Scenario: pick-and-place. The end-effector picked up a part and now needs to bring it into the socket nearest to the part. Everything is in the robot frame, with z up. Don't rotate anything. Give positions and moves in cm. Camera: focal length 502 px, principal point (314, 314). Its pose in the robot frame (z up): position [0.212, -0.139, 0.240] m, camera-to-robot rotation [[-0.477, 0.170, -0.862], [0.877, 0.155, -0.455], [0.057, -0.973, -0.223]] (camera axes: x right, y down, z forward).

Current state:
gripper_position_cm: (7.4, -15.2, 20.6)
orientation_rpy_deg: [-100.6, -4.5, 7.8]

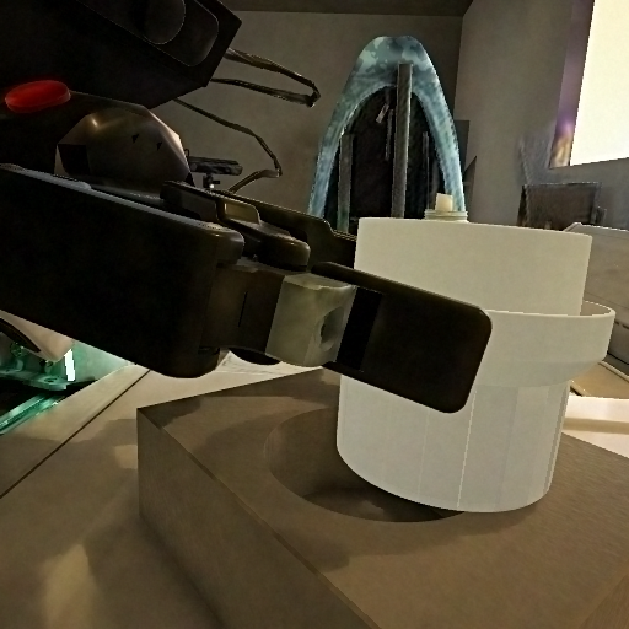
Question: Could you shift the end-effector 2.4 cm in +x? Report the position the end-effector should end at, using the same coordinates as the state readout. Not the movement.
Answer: (9.8, -15.2, 20.6)
